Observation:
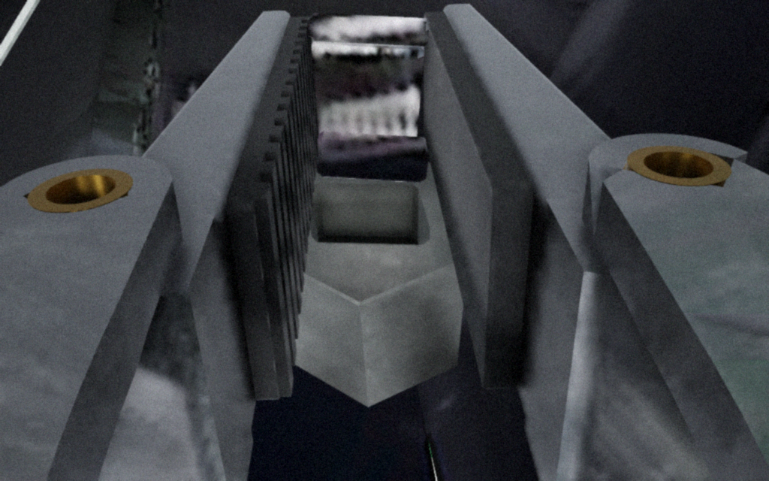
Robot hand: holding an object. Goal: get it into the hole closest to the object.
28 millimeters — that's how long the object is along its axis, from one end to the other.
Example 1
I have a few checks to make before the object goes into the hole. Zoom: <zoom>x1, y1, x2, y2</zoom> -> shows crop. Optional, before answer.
<zoom>150, 0, 470, 320</zoom>
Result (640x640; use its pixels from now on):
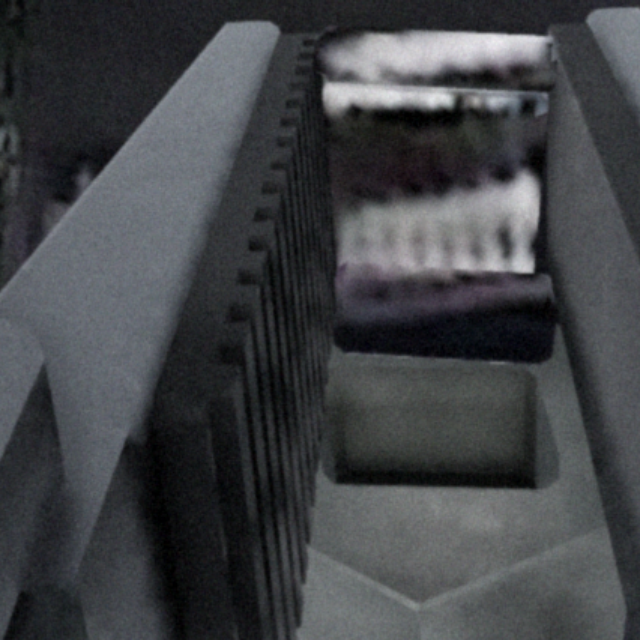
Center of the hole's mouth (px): (436, 424)
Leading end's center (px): (437, 326)
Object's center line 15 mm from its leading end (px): (442, 179)
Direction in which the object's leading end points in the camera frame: [-0.04, 0.69, 0.72]
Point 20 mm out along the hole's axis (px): (426, 256)
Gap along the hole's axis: 12.3 mm
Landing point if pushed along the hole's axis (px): (442, 425)
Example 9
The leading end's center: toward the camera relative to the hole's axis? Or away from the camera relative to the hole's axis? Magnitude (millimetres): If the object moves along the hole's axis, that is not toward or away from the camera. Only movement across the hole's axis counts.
0.1 mm toward
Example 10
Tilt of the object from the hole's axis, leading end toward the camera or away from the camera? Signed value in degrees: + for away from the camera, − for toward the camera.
-2
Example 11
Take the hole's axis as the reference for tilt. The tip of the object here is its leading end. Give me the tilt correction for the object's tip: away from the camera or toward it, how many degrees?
Away from the camera, 2°
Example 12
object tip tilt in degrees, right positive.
-4
